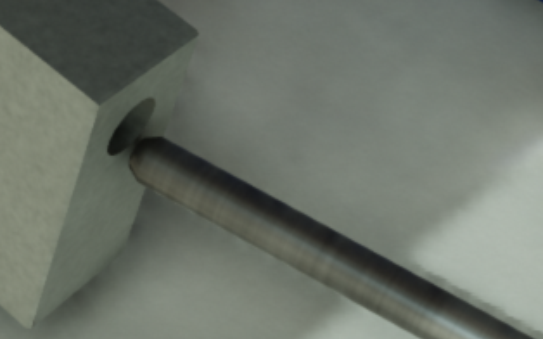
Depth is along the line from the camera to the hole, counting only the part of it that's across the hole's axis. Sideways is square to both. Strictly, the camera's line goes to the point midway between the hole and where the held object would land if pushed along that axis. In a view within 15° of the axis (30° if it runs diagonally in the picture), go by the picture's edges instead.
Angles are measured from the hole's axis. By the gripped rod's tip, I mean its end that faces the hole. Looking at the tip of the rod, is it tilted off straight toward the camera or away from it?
Toward

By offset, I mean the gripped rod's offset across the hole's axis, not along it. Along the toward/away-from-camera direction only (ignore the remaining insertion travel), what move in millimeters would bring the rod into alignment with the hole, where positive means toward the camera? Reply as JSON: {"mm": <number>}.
{"mm": 5.2}

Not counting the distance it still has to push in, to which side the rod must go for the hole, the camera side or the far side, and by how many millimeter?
To the camera side, 5.2 mm.

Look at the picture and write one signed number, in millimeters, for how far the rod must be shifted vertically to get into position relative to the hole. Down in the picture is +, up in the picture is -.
-1.9 mm

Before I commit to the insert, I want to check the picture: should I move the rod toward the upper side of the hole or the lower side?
Move it toward the upper side in the picture.

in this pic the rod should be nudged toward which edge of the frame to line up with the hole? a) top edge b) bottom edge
a

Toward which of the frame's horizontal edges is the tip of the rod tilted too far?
Toward the bottom edge

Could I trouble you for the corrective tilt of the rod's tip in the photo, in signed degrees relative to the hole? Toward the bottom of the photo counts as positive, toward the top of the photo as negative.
-9.8°

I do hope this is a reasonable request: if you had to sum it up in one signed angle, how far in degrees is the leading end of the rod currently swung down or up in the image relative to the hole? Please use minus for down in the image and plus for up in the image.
-9.8°
